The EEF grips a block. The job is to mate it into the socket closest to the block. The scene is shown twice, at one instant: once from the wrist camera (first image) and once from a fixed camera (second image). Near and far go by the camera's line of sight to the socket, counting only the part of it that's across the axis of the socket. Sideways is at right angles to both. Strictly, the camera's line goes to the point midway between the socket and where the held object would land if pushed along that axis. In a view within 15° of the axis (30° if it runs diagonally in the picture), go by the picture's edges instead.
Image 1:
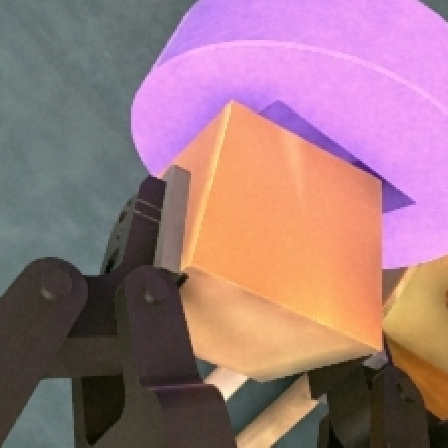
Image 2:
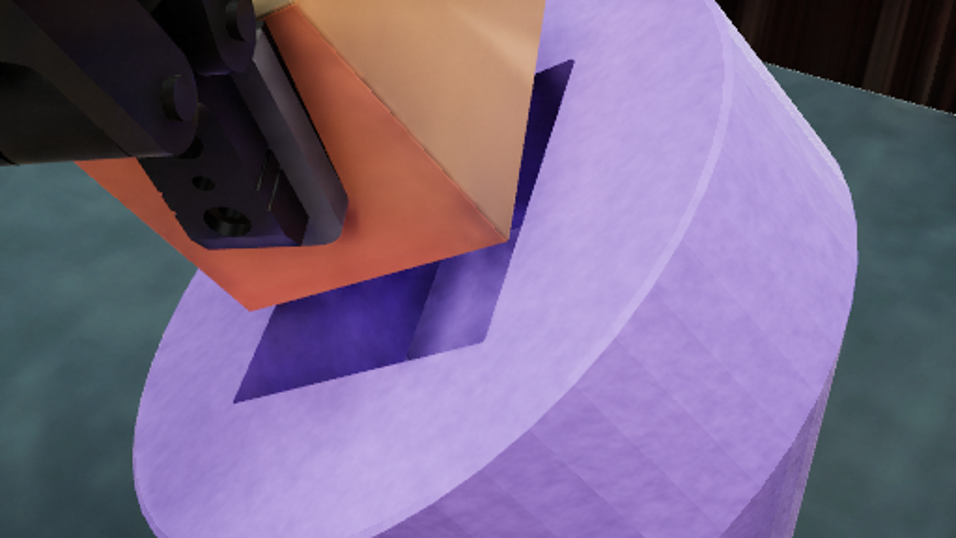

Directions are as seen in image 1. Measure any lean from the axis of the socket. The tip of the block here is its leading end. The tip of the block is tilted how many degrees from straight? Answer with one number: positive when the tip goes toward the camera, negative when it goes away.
-2°
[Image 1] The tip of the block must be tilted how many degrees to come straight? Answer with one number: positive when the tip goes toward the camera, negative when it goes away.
+2°
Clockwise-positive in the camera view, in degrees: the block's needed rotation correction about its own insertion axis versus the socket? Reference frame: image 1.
4°
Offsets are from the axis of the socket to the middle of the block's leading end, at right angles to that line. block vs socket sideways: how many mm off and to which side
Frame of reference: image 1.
10 mm, left
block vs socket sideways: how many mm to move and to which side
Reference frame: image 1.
10 mm, right
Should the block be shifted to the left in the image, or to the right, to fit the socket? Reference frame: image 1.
It should be shifted to the right.
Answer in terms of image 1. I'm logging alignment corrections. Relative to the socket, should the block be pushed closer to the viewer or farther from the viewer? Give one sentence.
It should be pushed farther from the viewer.
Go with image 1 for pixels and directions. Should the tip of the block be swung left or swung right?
It should be swung right.
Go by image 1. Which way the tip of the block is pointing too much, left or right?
It points too much to the left.
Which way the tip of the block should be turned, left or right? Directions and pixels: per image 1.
It should be turned to the right.
